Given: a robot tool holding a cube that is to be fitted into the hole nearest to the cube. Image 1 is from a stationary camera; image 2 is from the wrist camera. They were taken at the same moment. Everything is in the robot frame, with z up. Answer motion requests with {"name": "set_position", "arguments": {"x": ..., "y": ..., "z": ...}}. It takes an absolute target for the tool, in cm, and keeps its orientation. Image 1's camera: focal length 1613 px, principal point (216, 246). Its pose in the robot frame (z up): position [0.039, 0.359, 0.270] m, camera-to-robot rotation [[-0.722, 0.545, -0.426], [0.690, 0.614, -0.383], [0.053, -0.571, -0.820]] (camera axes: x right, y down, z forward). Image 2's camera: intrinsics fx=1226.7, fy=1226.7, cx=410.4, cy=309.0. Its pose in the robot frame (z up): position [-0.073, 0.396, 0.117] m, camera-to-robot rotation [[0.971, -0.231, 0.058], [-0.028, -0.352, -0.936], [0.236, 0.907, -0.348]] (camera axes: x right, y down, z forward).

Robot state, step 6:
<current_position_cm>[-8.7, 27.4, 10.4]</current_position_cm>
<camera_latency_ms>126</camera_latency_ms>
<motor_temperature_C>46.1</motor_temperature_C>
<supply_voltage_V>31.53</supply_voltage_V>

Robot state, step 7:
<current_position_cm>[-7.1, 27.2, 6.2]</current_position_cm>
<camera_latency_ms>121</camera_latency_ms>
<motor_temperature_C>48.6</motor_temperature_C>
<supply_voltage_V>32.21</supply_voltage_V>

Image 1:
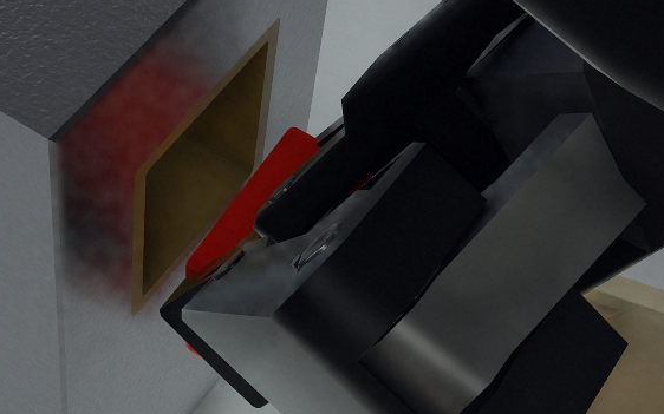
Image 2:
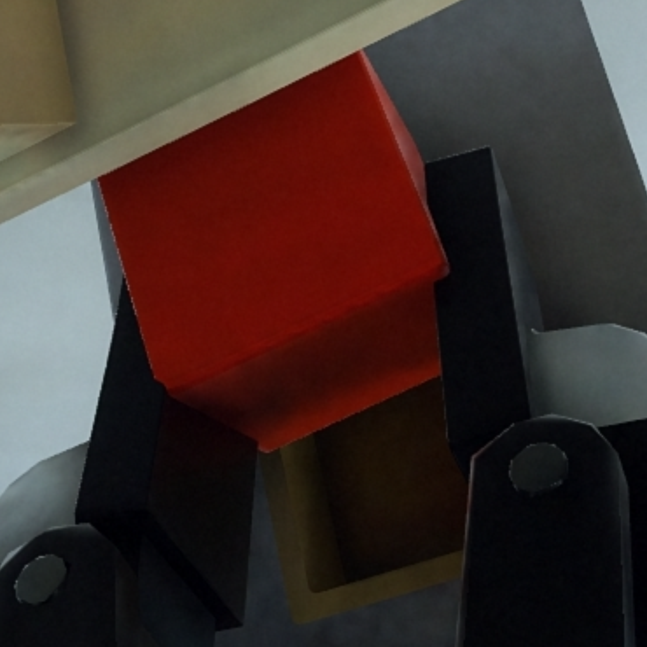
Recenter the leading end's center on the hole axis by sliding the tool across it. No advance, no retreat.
{"name": "set_position", "arguments": {"x": -6.8, "y": 27.3, "z": 7.8}}

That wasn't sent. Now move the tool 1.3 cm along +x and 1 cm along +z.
{"name": "set_position", "arguments": {"x": -5.8, "y": 27.2, "z": 7.2}}

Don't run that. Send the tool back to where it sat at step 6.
{"name": "set_position", "arguments": {"x": -8.7, "y": 27.4, "z": 10.4}}
